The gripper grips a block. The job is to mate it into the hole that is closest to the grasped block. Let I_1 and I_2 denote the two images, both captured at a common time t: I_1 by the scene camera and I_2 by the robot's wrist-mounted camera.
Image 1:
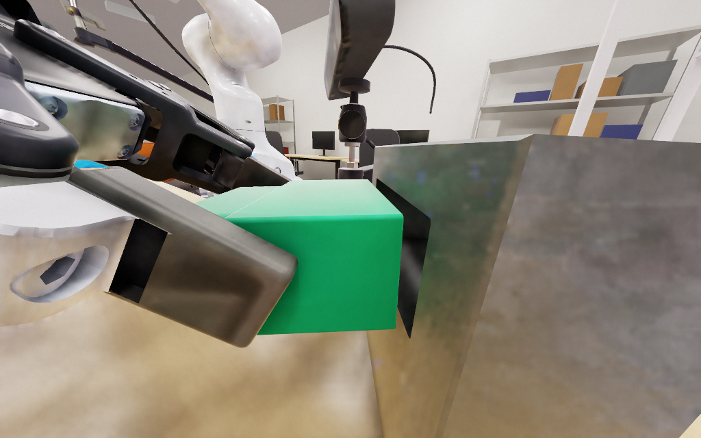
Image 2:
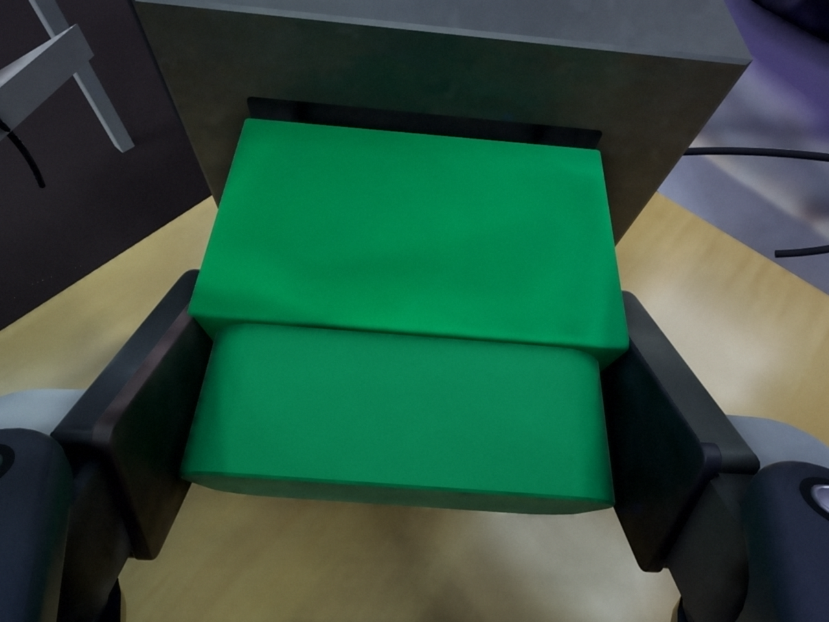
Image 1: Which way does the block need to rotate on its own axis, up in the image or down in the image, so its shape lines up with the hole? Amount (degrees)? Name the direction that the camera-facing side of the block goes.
down, 1°

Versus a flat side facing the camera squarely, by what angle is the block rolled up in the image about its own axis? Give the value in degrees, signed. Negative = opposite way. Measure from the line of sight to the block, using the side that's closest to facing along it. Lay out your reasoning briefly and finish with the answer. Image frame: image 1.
Across its leading end, its midline runs from (375, 266) to (378, 189)
Square to the camera, that would run from (378, 272) to (375, 189)
So it's rolled about 21° down in the image
So: -21

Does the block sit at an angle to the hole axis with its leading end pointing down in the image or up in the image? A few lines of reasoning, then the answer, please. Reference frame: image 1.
Leading end at (377, 230)
30 mm back along its center line: (296, 232)
If it were straight, that would be at (296, 229)
The difference has a component of 3.6 px down in the image
At about 2.71 px/mm, that's 3.6 / 2.71 = 1.3 mm
Its back end leans asin(1.3 / 30) = 2° that way, so its leading end points up in the image
So: up

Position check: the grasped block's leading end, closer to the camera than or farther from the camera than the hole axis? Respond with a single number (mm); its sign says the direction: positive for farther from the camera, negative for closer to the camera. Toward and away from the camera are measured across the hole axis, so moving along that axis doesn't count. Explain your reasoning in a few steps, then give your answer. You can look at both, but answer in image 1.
Image 1: leading end at (377, 230), hole at (387, 233)
Image 2: leading end at (418, 192), hole at (420, 180)
Let g be the gap along the axis, d the offset away from image 1's camera, and s the offset downward in image 1
s ≈ -0.8 mm
In image 1 it looks 4.0 mm out along the axis: 0.97 g + 0.24 d = 4.0
In image 2 it looks -0.1 mm across the axis (right is positive): -0.95 d + 0.32 s = -0.1
Solving: g = 4.2 mm, d = -0.2 mm
So: -0.2
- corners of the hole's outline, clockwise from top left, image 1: (376, 177), (431, 219), (410, 340), (371, 238)
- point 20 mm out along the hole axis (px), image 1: (335, 231)
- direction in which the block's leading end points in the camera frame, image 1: [1.00, -0.02, 0.04]
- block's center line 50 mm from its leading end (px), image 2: (401, 442)
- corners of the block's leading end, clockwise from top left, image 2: (243, 116), (602, 149), (547, 248), (278, 225)
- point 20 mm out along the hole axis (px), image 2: (416, 258)
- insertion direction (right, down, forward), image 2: [0.04, -0.87, 0.49]
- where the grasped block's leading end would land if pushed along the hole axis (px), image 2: (419, 177)
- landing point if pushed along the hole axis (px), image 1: (388, 230)

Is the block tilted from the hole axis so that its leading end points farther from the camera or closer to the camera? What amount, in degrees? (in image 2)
closer, 3°

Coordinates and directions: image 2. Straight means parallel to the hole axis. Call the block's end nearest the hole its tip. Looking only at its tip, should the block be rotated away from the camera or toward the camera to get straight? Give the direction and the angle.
Away from the camera, 3°
